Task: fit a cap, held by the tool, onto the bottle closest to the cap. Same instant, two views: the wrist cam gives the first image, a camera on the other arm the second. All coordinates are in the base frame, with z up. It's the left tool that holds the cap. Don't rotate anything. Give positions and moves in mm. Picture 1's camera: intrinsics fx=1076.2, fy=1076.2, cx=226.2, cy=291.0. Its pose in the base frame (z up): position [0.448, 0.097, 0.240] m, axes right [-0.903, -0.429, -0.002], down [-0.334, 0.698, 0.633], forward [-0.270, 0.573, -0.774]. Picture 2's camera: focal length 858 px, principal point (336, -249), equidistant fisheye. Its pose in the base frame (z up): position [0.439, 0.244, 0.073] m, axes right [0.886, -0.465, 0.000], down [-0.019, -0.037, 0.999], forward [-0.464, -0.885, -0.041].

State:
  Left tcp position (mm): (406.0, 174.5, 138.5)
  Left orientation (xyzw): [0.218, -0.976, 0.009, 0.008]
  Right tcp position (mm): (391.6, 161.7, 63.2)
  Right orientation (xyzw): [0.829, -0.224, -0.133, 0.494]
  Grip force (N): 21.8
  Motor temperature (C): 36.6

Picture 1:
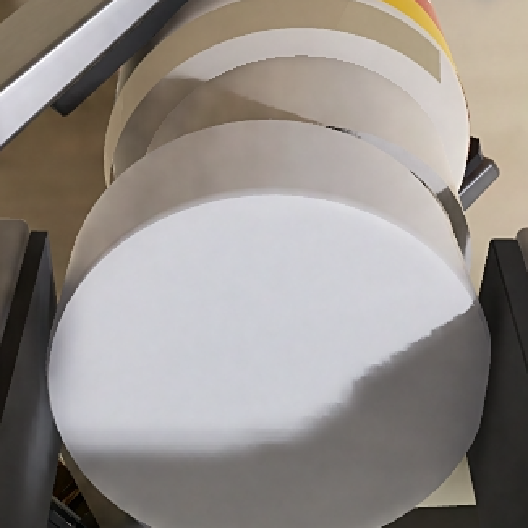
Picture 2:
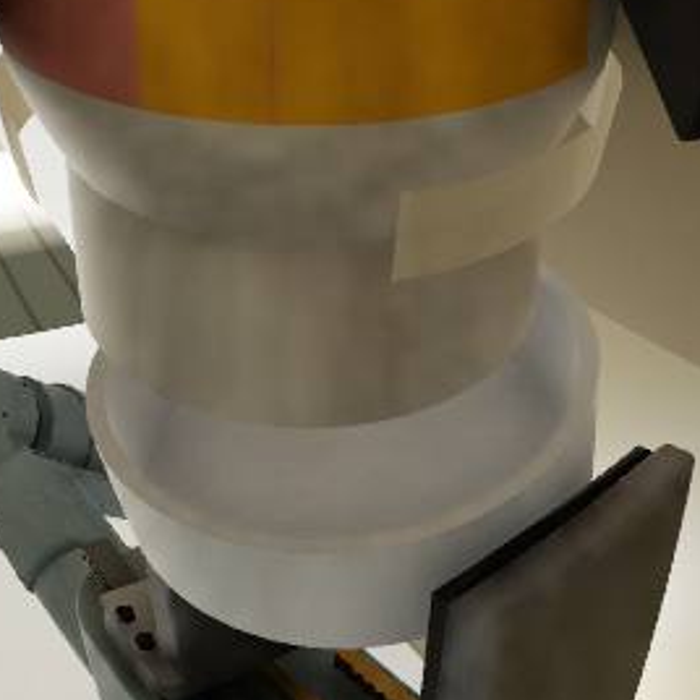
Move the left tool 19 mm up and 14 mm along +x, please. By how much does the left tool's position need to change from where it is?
(14.0, 0.0, 19.0)
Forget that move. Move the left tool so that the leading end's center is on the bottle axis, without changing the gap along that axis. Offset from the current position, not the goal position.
(-4.6, -2.2, 0.0)
